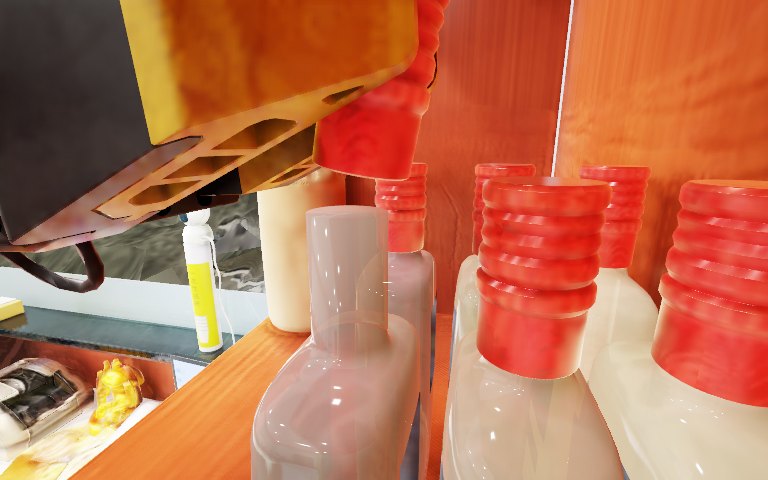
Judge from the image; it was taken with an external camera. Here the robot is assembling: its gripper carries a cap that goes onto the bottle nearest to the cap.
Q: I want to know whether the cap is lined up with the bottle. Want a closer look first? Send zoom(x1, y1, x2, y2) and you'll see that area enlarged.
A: zoom(250, 30, 480, 260)
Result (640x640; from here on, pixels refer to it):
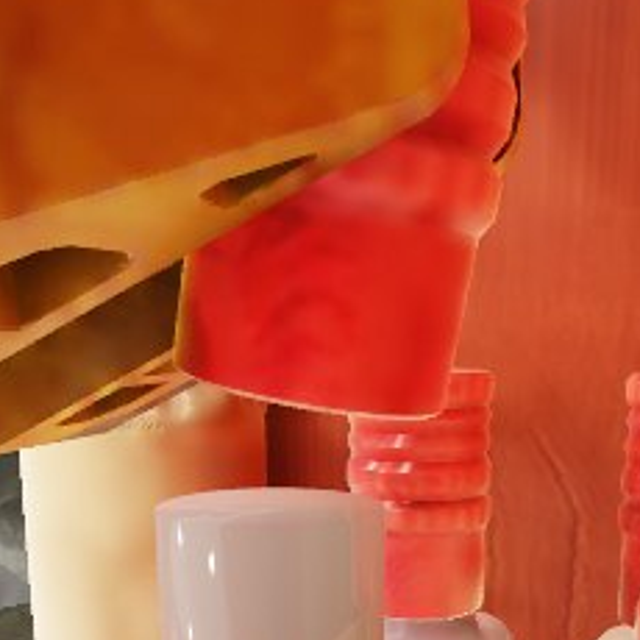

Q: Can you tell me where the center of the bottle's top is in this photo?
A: (271,504)

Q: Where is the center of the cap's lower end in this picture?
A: (309,391)

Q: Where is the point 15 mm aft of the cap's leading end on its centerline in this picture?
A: (342,183)

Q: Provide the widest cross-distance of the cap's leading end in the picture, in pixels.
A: 273 px

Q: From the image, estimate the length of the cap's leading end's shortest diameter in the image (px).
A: 35 px

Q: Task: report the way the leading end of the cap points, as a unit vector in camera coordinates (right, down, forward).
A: [-0.18, 0.94, 0.30]

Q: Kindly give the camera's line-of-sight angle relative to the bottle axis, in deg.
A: 80 degrees

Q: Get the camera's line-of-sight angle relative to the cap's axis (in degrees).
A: 83 degrees

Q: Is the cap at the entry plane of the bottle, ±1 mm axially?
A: no

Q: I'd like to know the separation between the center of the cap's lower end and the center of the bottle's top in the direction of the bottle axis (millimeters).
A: 9.1 mm

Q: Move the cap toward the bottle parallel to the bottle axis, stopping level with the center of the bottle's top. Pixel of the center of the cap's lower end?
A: (311,508)

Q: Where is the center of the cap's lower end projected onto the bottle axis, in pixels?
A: (267,390)

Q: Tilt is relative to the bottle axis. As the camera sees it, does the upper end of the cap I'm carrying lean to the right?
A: Yes

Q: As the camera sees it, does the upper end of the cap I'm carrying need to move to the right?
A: No

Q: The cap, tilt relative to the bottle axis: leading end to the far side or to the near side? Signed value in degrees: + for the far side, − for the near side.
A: +4

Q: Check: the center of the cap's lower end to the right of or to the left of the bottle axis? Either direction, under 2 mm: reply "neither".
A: right

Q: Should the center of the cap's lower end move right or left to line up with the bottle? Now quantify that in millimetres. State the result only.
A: left, 3.2 mm

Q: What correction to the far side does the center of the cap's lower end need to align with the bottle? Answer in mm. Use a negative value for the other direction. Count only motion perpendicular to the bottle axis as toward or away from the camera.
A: +2.1

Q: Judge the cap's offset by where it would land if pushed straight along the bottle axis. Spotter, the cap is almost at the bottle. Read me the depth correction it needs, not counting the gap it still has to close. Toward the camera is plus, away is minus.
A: -2.1 mm
